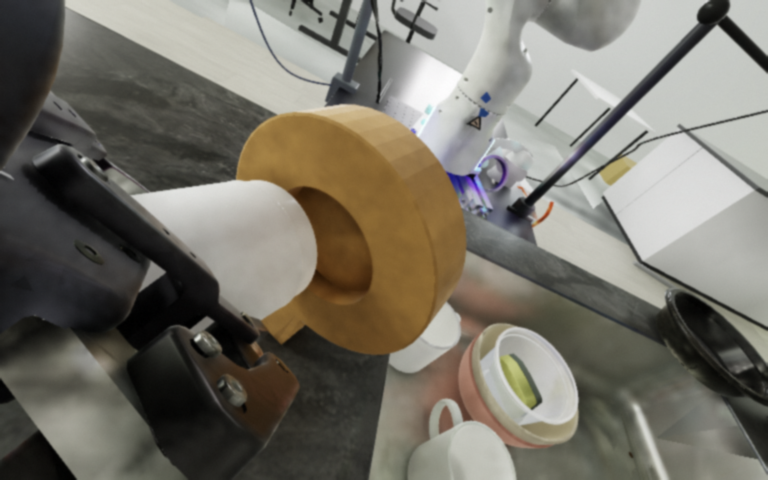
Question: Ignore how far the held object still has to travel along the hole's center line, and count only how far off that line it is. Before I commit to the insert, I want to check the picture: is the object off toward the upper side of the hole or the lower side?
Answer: It's off toward the upper side in the picture.

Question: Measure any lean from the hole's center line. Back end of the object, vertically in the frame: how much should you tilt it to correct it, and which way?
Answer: 5°, down

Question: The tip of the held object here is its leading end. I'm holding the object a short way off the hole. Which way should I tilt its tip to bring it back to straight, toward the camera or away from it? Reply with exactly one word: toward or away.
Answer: toward

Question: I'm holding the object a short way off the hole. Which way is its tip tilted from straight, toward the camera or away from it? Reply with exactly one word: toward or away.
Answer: away

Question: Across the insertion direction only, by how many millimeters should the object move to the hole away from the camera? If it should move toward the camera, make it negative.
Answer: -22.1 mm

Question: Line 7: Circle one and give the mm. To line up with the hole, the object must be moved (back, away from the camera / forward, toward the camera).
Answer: Forward, toward the camera, 22.1 mm
